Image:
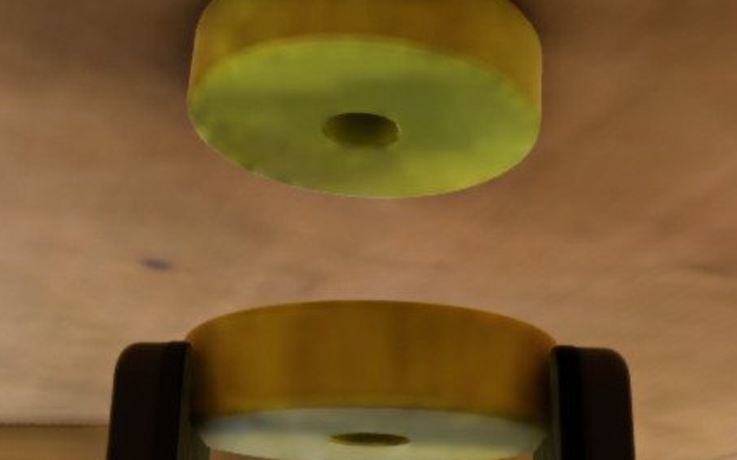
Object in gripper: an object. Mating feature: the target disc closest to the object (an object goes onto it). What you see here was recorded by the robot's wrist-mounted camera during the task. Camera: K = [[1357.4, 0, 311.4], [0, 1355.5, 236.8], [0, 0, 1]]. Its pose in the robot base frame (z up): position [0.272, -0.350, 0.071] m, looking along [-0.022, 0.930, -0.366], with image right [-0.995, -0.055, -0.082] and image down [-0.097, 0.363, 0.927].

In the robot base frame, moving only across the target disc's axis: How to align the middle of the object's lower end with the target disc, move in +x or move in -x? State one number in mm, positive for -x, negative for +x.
-2.6
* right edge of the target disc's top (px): (539, 143)
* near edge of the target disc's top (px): (366, 42)
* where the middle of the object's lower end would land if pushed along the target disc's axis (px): (384, 144)
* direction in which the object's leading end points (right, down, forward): [0.03, -0.95, 0.30]
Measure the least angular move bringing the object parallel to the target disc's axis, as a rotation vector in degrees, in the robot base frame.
[4, 3, 0]
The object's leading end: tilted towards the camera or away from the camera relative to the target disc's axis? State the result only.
towards
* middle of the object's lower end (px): (370, 345)
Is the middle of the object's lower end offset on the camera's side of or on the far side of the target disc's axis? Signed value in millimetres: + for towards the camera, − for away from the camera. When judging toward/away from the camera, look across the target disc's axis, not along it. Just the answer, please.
-2.8
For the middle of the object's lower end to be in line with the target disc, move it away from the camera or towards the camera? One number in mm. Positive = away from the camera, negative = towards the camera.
-2.8
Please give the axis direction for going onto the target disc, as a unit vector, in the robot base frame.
[0.00, 0.00, -1.00]
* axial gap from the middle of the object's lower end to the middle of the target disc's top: 21.7 mm
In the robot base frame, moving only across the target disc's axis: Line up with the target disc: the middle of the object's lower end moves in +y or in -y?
-y
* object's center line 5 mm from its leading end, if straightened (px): (366, 394)
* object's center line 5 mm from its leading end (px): (369, 395)
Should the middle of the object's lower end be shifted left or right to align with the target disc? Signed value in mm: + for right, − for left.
-2.4
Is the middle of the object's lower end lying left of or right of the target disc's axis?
right
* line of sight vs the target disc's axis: 64°
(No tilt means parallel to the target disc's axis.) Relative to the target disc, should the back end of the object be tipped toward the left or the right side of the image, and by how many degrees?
Toward the left side, 3 degrees
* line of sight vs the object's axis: 77°
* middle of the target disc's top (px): (361, 130)
